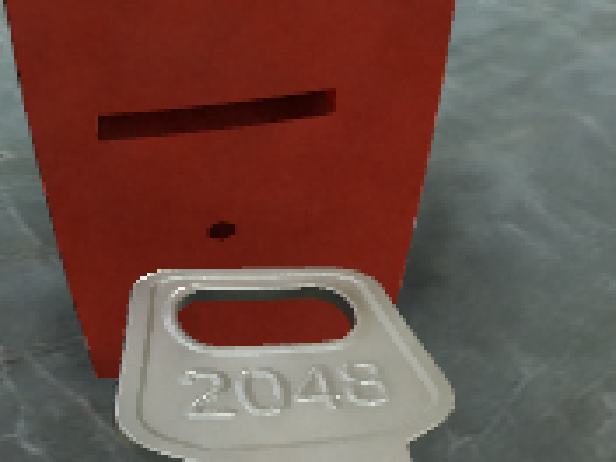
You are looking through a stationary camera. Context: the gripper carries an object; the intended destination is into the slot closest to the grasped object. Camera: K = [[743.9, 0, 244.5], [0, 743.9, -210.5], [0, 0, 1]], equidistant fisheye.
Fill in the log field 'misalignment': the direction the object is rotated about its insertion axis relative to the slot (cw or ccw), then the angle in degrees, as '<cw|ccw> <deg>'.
cw 12.1
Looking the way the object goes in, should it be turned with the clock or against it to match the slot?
Against it
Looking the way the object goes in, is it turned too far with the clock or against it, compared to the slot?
With it
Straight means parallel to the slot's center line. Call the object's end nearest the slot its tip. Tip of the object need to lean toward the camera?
Yes
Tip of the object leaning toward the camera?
No
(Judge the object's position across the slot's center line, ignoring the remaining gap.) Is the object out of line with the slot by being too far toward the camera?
Yes
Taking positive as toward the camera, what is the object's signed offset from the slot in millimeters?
+3.3 mm
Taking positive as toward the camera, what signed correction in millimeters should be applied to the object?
-3.3 mm
